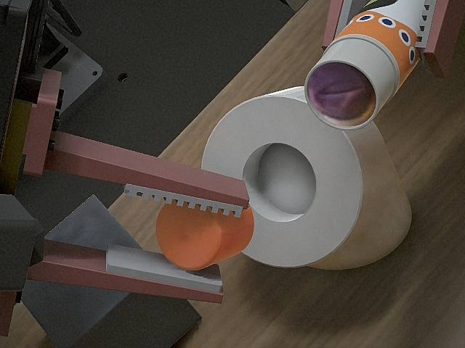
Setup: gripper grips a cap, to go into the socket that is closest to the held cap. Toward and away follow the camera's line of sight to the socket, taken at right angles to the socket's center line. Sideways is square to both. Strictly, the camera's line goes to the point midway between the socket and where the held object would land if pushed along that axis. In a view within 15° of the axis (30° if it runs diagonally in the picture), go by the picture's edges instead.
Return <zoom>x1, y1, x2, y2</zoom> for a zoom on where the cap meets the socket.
<zoom>170, 130, 370, 330</zoom>
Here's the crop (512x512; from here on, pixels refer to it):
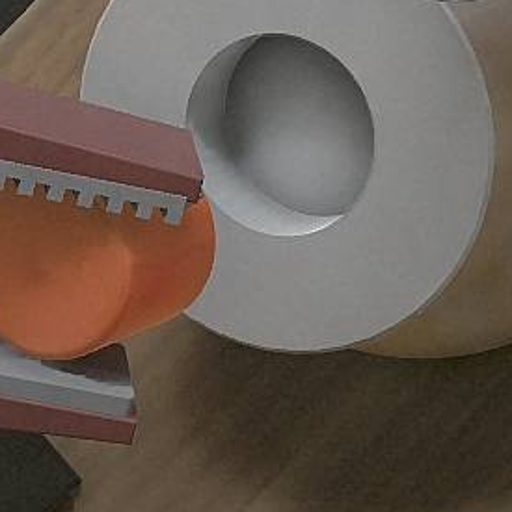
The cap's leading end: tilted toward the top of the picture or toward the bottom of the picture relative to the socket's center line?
down
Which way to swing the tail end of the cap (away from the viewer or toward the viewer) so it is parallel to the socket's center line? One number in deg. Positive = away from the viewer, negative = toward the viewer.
-3
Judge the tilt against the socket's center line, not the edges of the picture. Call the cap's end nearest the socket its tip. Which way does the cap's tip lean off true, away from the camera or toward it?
Toward
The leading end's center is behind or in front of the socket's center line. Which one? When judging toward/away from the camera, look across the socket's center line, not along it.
behind
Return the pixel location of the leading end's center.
(131, 231)
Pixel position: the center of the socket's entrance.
(278, 135)
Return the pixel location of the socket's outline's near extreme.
(364, 96)
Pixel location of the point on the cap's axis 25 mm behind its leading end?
(40, 266)
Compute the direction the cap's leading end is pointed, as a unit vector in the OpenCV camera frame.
[0.48, -0.16, 0.86]
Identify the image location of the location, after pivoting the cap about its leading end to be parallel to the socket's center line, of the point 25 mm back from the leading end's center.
(49, 269)
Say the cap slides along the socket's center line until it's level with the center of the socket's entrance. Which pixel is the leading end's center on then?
(243, 179)
